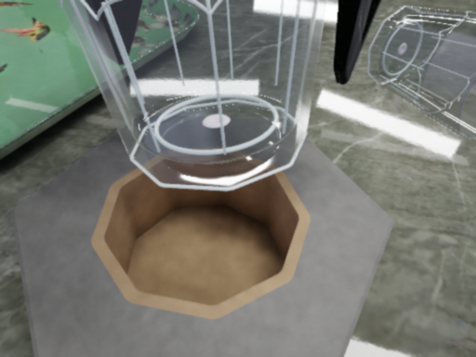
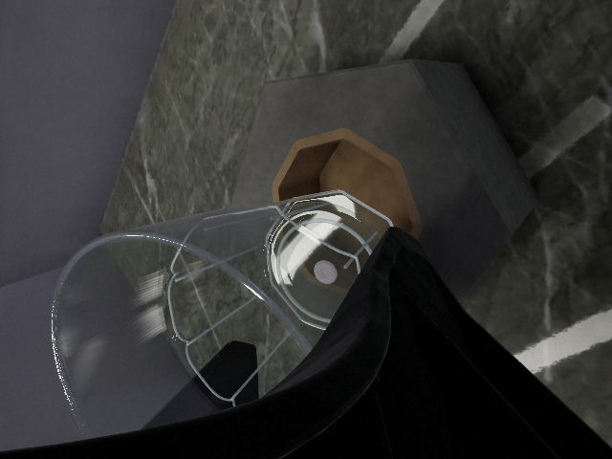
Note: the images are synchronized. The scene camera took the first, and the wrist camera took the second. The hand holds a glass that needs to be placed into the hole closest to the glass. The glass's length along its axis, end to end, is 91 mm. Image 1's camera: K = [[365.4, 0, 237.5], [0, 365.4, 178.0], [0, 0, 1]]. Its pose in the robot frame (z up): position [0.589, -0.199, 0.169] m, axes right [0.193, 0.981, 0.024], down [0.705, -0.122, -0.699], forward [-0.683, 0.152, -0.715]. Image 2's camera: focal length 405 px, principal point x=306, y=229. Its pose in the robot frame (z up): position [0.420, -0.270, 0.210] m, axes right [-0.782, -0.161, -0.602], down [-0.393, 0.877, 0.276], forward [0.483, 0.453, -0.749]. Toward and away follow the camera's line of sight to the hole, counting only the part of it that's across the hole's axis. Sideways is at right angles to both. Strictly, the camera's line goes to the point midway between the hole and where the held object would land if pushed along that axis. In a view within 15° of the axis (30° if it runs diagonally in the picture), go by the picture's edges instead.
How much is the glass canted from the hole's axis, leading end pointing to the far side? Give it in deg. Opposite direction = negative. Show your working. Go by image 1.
If it were straight, the glass would be seen about 50° from end-on
It's seen about 60° from end-on
Its rear end leans 60 - 50 = 10° to the far side, so its leading end points to the near side
Final answer: -10

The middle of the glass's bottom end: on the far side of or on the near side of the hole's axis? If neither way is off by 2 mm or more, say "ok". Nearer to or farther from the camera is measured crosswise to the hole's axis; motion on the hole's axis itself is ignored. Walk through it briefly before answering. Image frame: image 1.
Image 1: leading end at x=218, y=140, hole at x=203, y=214
Image 2: leading end at x=332, y=265, hole at x=337, y=218
Let g be the gap along the axis, d the offset away from image 1's camera, and s the offset to the right in image 1
s ≈ 6.9 mm
In image 1 it looks 26.6 mm out along the axis: 0.63 g + 0.78 d - 0.03 s = 26.6
In image 2 it looks 9.8 mm out along the axis: 0.6 g - 0.51 d + 0.62 s = 9.8
Solving: g = 22.8 mm, d = 16.0 mm
Final answer: Far side

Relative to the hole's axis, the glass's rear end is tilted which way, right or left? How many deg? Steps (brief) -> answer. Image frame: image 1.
Leading end at x=218, y=140
30 mm back along its center line: x=208, y=58
If it were straight, that would be at x=217, y=64
The difference has a component of 8.9 px left
At about 3.2 px/mm, that's 8.9 / 3.2 = 2.8 mm
Its rear end leans asin(2.8 / 30) = 5° that way, so its leading end points right
Final answer: 5° left

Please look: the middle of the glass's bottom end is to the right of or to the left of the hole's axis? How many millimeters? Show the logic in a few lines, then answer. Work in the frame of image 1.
Leading end at x=218, y=140, hole at x=203, y=214
Gap along the axis ≈ 22.9 mm
Pushed straight in, it lands at x=219, y=183
Its miss has a component of 17.5 px right
Scale that way ≈ 2.54 px/mm
Offset = 17.5 / 2.54 = 6.9 mm
Final answer: 6.9 mm right
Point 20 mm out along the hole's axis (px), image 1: x=200, y=177
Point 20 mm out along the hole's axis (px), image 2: x=311, y=230
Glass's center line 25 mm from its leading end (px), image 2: x=306, y=289
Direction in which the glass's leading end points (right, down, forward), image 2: [0.43, -0.28, 0.86]
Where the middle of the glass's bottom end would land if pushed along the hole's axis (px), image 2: x=360, y=247
